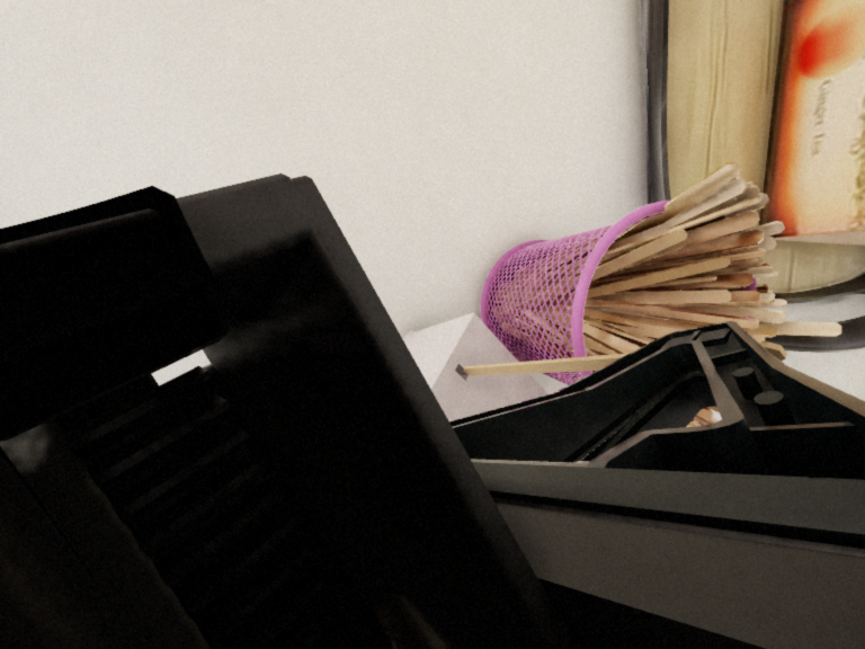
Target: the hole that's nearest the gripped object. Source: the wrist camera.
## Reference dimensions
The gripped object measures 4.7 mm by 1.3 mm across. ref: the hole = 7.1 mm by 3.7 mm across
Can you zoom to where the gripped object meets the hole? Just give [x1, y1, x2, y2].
[410, 300, 530, 420]
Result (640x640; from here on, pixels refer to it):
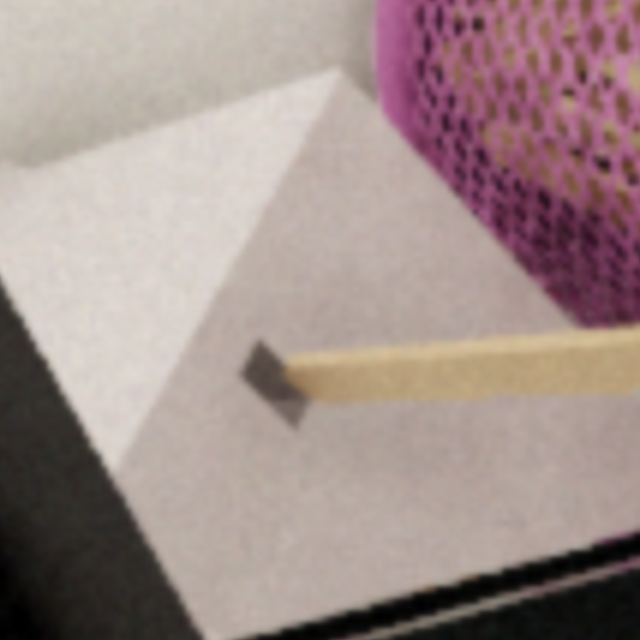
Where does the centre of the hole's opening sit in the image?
[277, 385]
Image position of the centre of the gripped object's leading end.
[299, 380]
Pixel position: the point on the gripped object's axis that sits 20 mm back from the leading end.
[449, 370]
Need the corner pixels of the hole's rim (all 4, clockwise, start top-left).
[259, 339], [314, 395], [295, 430], [239, 374]
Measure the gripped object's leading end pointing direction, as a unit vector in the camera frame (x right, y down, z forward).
[-0.46, 0.13, 0.88]
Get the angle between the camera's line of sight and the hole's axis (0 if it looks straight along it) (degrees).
42
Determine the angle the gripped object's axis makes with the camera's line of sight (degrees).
32
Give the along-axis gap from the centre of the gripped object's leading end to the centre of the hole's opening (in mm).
5.6
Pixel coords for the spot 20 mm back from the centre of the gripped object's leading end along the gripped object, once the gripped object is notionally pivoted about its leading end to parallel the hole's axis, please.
[486, 347]
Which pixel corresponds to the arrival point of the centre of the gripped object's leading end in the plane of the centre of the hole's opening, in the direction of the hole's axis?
[253, 388]
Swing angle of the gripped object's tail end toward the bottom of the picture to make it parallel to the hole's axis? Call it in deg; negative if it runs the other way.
-3
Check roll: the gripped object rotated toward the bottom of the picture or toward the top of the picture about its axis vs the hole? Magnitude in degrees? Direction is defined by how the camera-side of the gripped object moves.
Can't tell exactly from this view: somewhere between 26° up and 6° down. I'd look again from closer, or from another side.
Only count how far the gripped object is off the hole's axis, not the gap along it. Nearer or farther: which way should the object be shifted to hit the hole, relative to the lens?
Farther
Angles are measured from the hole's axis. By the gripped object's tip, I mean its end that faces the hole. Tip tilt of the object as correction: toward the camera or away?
As correction, the tip should be tilted 11° toward the camera.
